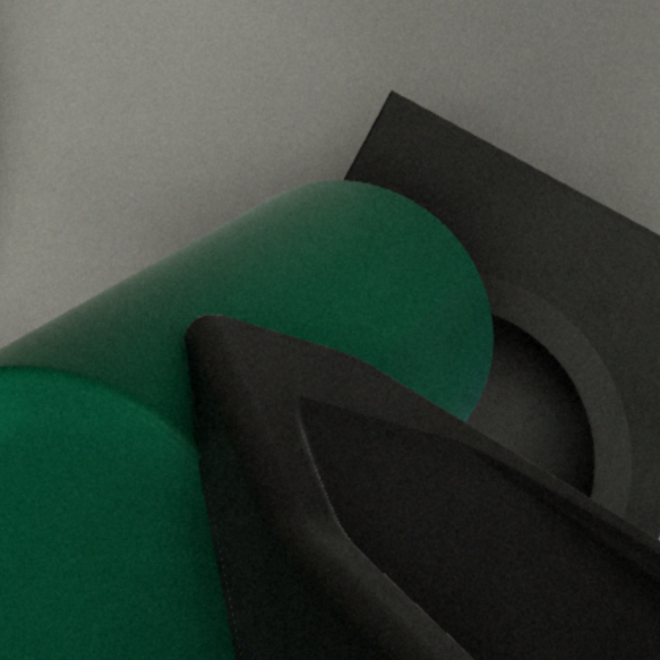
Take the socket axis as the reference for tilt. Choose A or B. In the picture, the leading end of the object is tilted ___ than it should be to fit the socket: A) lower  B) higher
B

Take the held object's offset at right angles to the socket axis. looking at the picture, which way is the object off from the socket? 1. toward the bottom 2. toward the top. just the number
2

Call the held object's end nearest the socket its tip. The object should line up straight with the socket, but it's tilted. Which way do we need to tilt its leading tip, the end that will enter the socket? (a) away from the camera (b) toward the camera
a

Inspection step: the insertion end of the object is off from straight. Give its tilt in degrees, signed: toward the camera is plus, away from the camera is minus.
4.7°

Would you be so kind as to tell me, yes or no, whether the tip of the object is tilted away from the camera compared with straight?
No

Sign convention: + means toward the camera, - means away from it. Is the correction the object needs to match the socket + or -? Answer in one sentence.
The correction is +.
